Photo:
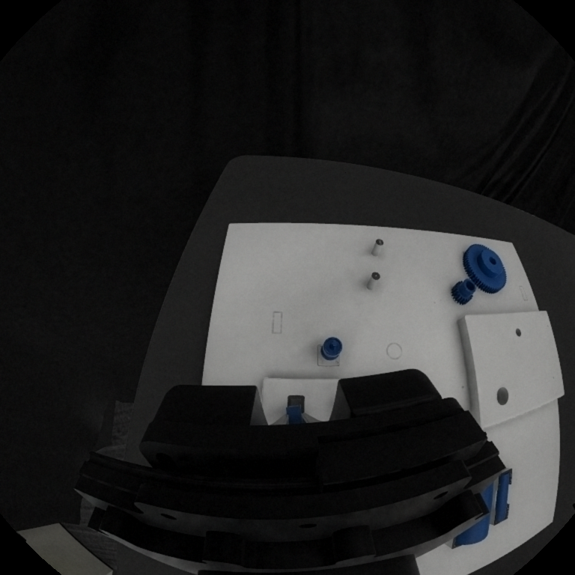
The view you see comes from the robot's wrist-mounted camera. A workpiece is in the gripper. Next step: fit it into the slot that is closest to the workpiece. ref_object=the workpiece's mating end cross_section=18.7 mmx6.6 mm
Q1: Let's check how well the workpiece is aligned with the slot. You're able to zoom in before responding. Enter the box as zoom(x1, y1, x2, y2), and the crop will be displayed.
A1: zoom(230, 370, 330, 470)
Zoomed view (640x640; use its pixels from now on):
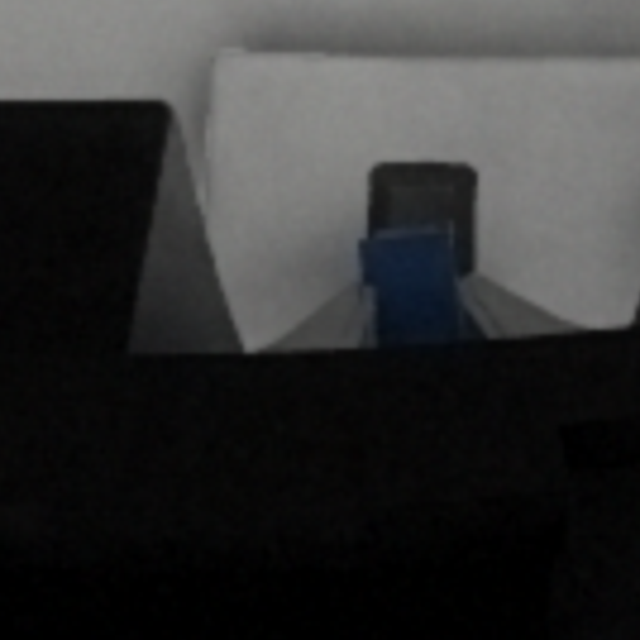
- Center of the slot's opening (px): (420, 266)
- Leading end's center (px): (414, 305)
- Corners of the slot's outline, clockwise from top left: (389, 183), (455, 184), (452, 350), (385, 348)
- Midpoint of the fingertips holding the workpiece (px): (410, 311)
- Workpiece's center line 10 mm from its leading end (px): (416, 330)
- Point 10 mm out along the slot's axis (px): (422, 265)
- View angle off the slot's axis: 1°
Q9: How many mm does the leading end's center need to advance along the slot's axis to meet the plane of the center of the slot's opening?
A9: Can't tell exactly from nearly end-on: roughly 0 to 9 mm. A side view would settle it.
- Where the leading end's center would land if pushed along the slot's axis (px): (413, 305)
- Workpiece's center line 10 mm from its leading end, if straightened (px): (415, 306)
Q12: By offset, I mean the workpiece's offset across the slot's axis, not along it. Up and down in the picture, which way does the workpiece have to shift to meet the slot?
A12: Up
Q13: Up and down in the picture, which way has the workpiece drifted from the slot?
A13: Down
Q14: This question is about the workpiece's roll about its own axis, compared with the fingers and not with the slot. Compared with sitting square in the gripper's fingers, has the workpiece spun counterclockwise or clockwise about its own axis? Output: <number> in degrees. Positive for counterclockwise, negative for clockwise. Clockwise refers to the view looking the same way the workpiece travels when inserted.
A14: 3
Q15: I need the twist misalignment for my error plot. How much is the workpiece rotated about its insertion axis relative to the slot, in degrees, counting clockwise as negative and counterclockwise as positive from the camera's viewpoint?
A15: 8°
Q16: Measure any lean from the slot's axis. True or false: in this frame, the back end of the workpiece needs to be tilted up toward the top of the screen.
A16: True
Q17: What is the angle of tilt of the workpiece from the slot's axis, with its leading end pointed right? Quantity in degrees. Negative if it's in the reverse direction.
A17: -1
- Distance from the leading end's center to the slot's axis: 5 mm
